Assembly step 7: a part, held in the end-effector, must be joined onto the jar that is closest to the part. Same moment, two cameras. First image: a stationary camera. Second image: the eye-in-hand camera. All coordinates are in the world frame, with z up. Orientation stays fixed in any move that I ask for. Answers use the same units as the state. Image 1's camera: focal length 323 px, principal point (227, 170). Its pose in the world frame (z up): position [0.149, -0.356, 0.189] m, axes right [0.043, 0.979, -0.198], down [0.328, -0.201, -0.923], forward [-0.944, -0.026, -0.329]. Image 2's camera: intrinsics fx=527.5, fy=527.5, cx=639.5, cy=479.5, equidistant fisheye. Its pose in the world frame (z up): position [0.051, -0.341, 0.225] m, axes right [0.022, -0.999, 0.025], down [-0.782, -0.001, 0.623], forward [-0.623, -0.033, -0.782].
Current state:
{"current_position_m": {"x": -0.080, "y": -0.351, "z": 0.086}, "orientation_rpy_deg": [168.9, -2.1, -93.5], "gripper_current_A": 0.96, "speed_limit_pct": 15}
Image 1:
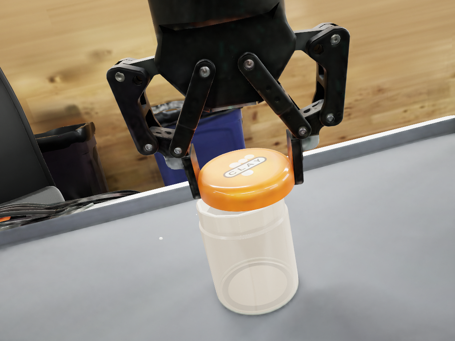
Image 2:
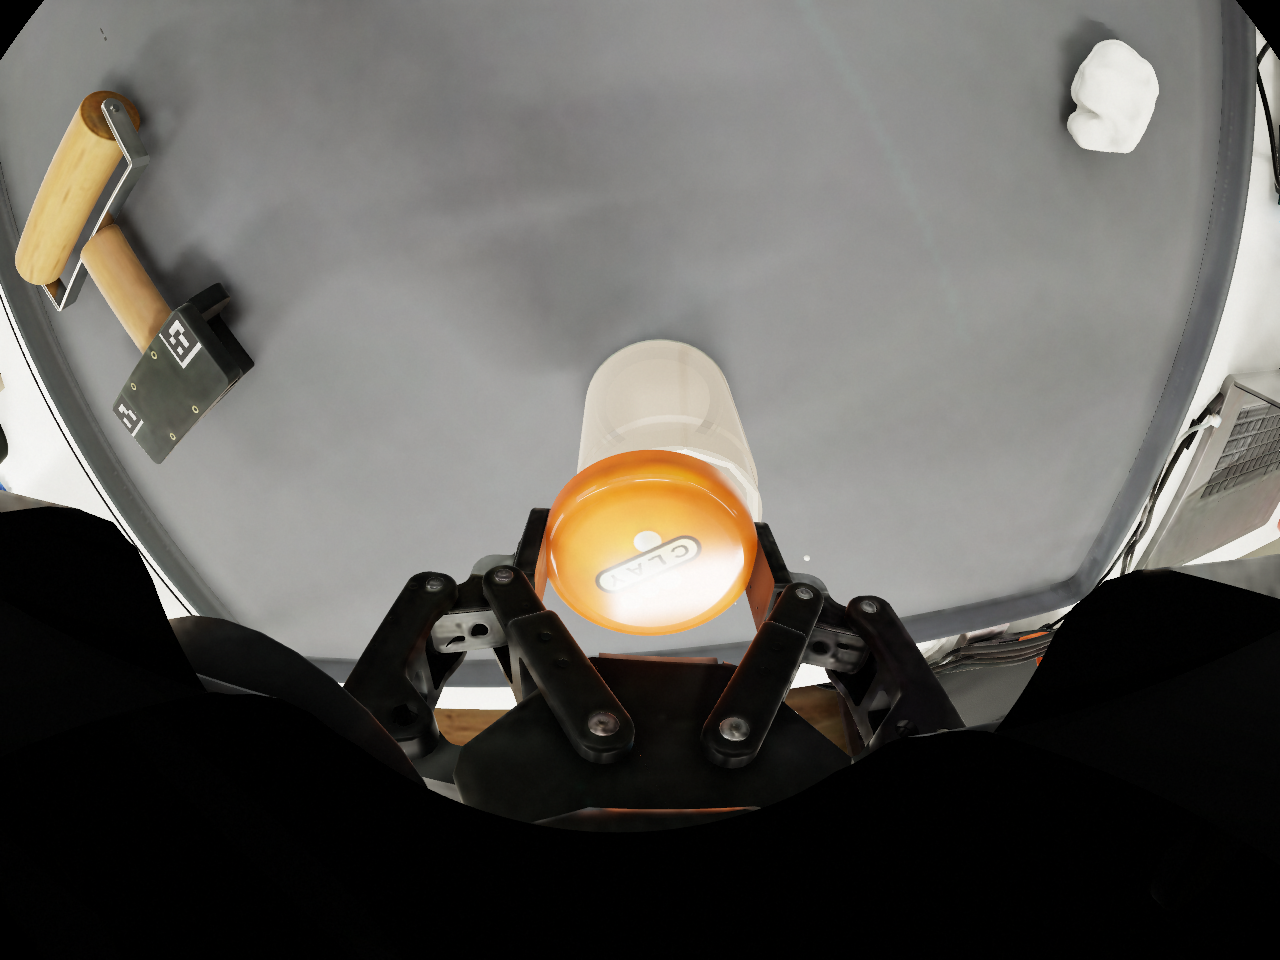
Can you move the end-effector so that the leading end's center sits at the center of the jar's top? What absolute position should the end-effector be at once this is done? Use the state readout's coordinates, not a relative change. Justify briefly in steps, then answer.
Now at {"x": -0.080, "y": -0.351, "z": 0.086}
Move by {"x": 0.001, "y": -0.008, "z": -0.007}
x: -0.080 + 0.001 = -0.079
y: -0.351 - 0.008 = -0.359
z: 0.086 - 0.007 = 0.079
Final answer: {"x": -0.079, "y": -0.359, "z": 0.079}
